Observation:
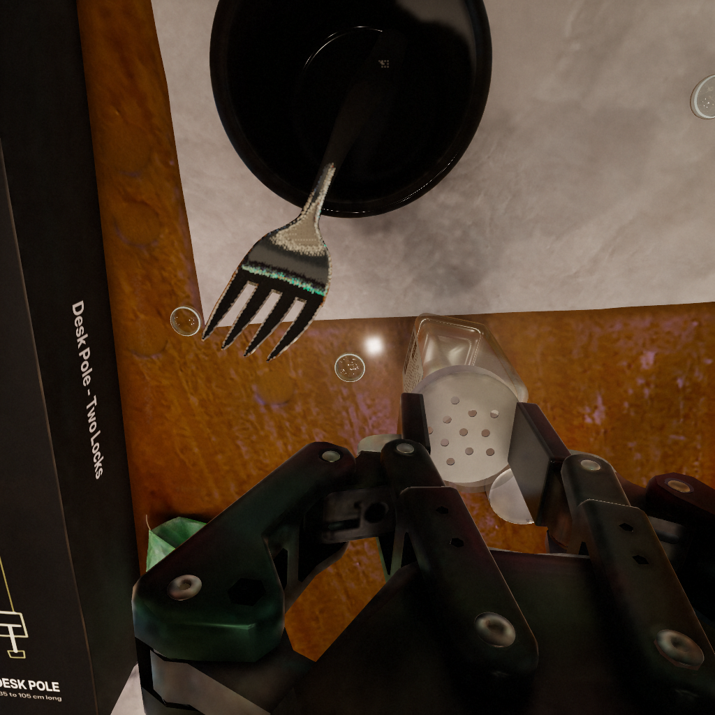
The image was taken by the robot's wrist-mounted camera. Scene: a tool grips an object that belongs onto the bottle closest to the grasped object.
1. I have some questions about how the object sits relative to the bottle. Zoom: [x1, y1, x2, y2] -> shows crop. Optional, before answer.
[310, 260, 570, 520]
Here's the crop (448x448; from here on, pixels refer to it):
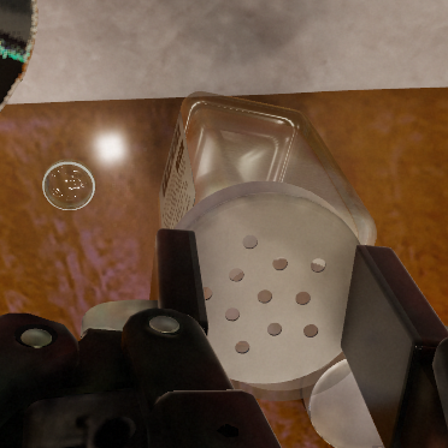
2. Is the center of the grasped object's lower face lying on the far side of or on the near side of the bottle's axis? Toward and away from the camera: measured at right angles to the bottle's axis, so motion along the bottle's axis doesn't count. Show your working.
Leading end at (259, 275), bottle at (283, 327)
Gap along the axis ≈ 3.0 mm
Pushed straight on, it lands at (257, 268)
Its miss has a component of 63.2 px to the near side
Scale that way ≈ 4.19 px/mm
Offset = 63.2 / 4.19 = 15.1 mm
Final answer: near side
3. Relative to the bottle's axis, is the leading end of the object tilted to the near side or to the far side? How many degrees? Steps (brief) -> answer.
Leading end at (259, 275)
10 mm back along its center line: (267, 295)
If it were straight, that would be at (266, 299)
The difference has a component of 3.8 px to the near side
At about 4.56 px/mm, that's 3.8 / 4.56 = 0.8 mm
Its rear end leans asin(0.8 / 10) = 5° that way, so its leading end points to the far side
Final answer: 5 degrees to the far side
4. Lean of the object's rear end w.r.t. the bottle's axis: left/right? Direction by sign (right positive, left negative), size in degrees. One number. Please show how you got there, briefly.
Leading end at (259, 275)
10 mm back along its center line: (267, 295)
If it were straight, that would be at (266, 299)
The difference has a component of 1.7 px right
At about 5.26 px/mm, that's 1.7 / 5.26 = 0.3 mm
Its rear end leans asin(0.3 / 10) = 2° that way, so its leading end points left
Final answer: 2
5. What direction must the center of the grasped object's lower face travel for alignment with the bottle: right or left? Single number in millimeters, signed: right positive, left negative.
1.6
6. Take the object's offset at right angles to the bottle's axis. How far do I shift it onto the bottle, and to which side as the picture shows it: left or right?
1.6 mm to the right
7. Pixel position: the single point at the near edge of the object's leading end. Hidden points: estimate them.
(231, 185)
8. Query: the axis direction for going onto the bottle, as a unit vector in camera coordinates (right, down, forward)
[0.05, -0.35, 0.93]
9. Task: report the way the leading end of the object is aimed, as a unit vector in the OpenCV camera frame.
[0.05, -0.27, 0.96]
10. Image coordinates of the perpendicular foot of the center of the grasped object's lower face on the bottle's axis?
(285, 334)
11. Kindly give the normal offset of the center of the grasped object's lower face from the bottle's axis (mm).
15.2
